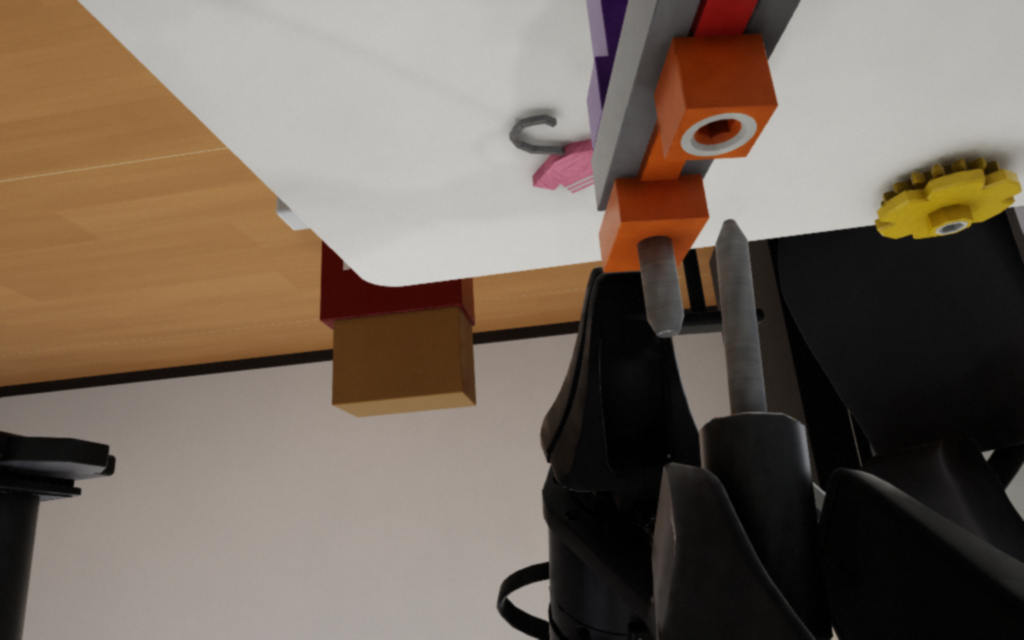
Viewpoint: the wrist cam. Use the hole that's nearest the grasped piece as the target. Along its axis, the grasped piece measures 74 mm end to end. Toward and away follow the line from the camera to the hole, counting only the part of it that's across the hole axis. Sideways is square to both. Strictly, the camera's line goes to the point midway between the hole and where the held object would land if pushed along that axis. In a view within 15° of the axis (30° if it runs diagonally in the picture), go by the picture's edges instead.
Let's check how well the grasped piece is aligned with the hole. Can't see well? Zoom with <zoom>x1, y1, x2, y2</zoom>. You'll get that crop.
<zoom>540, 60, 840, 360</zoom>
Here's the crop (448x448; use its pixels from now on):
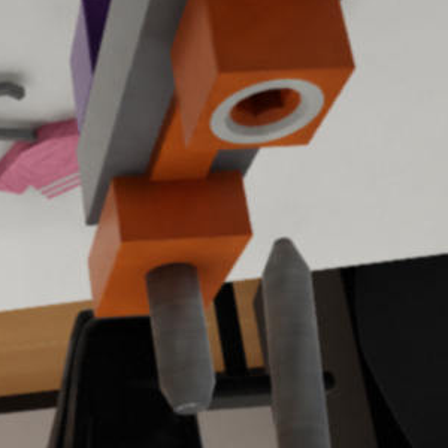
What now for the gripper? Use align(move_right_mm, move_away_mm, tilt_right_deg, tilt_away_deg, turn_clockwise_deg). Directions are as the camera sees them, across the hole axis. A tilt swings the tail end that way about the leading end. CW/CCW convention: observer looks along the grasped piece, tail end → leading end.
align(1.1, -0.3, 4, 5, 0)
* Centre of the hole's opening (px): (266, 112)
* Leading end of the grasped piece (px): (282, 240)
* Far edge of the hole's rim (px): (269, 131)
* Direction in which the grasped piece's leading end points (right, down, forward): [0.03, -0.93, 0.38]
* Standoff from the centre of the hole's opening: 19.0 mm
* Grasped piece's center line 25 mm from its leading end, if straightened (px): (318, 422)
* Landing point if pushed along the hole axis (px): (258, 116)
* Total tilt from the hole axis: 7°
